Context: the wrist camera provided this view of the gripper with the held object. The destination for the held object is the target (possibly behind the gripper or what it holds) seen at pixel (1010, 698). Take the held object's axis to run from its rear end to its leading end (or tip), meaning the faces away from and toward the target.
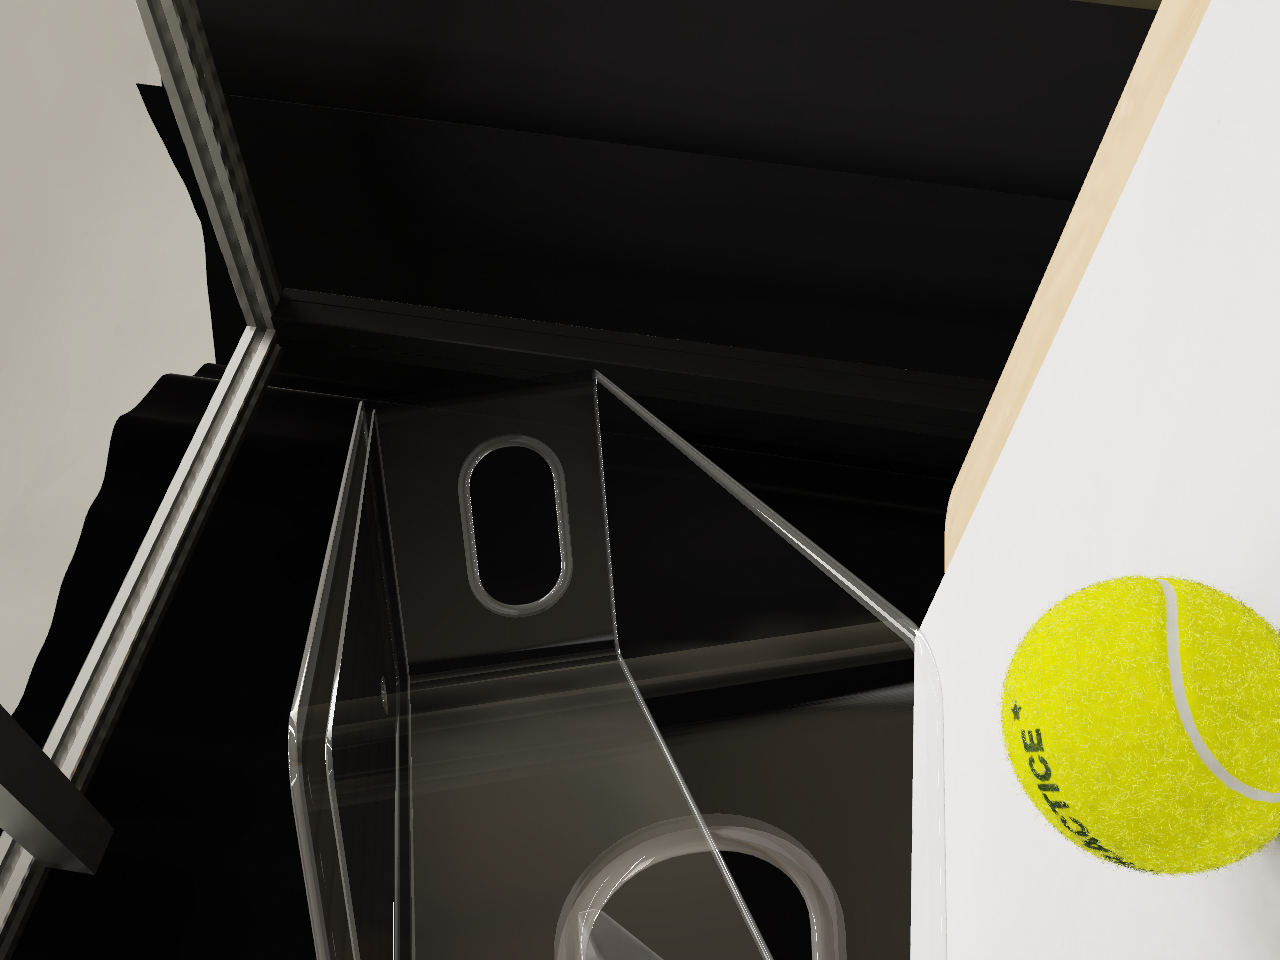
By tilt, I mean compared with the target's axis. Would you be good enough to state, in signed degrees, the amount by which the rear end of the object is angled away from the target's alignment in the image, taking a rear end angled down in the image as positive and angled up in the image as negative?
+16.3°

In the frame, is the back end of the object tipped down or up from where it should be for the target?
down

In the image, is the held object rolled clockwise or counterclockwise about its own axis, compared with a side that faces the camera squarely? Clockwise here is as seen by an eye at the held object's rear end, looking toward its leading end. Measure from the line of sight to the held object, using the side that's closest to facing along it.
clockwise

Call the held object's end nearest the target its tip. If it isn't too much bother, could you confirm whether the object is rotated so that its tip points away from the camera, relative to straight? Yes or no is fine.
Yes

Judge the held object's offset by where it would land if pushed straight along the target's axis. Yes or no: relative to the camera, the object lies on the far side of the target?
No

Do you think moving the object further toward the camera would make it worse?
Yes

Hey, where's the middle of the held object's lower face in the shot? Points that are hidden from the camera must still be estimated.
(700, 649)

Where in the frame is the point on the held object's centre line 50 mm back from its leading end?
(477, 682)

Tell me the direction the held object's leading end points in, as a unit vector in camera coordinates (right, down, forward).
[0.98, -0.12, 0.17]

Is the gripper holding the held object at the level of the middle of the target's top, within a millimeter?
no

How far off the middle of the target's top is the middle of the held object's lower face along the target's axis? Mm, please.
71.6 mm

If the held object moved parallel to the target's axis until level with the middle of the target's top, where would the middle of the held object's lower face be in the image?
(1020, 698)

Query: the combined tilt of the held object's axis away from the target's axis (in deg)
19.8°
